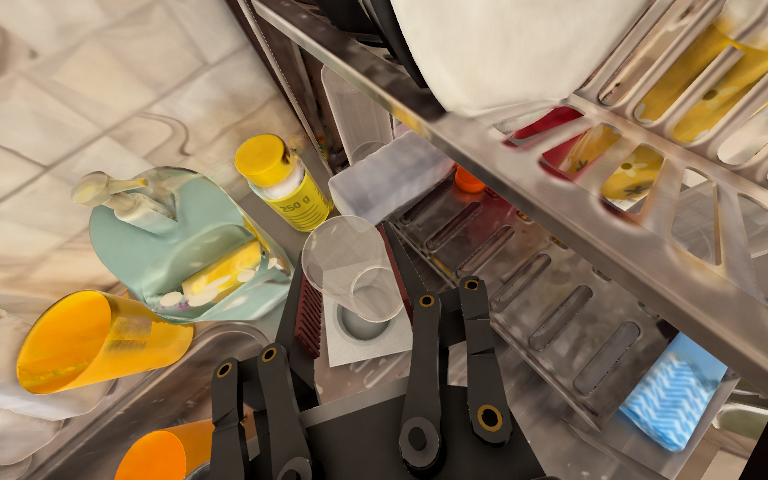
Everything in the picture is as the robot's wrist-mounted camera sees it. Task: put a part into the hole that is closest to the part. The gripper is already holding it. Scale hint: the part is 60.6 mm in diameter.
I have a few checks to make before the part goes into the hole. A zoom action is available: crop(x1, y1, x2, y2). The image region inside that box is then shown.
crop(320, 190, 500, 370)
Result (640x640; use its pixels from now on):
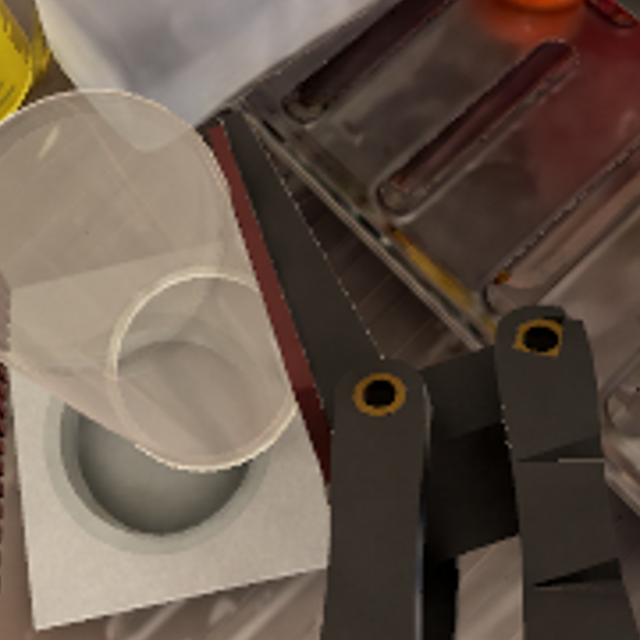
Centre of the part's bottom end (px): (205, 364)
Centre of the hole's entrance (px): (156, 427)
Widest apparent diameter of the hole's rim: 209 px
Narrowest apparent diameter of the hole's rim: 195 px
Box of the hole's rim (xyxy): [59, 328, 256, 535]
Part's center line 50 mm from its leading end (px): (171, 326)
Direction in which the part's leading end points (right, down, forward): [0.14, 0.38, 0.91]

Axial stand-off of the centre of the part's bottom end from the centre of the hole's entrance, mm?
Unclear from nearly end-on: probably 22 to 53 mm. A side view would help.
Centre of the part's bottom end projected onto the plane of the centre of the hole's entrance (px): (219, 380)

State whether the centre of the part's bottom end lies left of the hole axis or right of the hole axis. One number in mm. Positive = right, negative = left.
21

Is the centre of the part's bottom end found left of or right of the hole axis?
Right

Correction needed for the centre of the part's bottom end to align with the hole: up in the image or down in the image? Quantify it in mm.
Down, 15 mm

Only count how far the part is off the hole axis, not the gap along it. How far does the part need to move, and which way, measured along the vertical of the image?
15 mm toward the bottom

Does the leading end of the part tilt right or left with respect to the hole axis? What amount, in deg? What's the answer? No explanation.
Right, 1 deg
